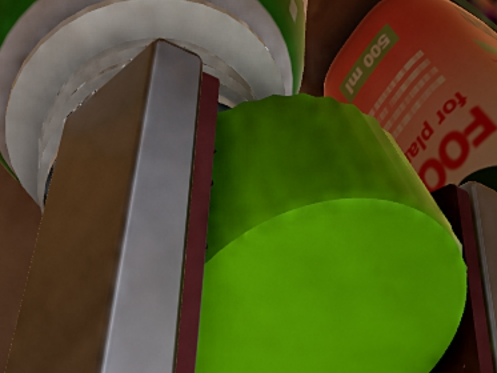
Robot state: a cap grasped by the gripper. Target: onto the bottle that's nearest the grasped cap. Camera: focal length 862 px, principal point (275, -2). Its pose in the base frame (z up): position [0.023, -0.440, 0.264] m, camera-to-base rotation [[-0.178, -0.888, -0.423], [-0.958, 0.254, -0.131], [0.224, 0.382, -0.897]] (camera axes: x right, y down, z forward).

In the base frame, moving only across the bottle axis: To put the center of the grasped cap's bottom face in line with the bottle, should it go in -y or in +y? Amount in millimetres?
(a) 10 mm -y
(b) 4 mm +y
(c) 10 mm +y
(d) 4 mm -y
c
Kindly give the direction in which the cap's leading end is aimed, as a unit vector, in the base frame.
[0.05, 0.05, -1.00]
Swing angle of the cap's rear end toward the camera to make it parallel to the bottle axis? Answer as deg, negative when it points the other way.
3
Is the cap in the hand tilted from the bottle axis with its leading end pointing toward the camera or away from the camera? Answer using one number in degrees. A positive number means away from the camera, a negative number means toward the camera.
-3
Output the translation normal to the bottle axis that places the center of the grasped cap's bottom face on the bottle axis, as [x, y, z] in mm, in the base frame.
[4.2, 10.5, 0.0]
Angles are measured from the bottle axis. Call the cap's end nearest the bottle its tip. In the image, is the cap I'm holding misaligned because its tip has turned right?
No
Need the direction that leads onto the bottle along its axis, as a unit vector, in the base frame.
[0.00, 0.00, -1.00]
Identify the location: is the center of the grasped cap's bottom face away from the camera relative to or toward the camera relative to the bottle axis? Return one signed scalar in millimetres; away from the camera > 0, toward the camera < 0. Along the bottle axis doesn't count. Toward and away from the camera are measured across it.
4
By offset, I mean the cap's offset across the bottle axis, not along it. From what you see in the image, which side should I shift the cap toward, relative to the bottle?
The left
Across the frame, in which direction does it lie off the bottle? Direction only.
right
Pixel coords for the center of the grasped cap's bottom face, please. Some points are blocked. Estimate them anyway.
(271, 219)
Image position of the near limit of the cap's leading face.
(244, 101)
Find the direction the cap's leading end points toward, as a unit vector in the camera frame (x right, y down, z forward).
[-0.28, -0.41, 0.87]
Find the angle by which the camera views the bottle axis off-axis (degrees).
36°
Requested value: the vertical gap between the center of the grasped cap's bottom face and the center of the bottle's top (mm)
3 mm
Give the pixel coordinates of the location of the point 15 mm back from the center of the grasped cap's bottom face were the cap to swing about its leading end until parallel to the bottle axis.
(307, 319)
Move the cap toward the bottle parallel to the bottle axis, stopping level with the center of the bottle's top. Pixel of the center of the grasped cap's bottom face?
(265, 200)
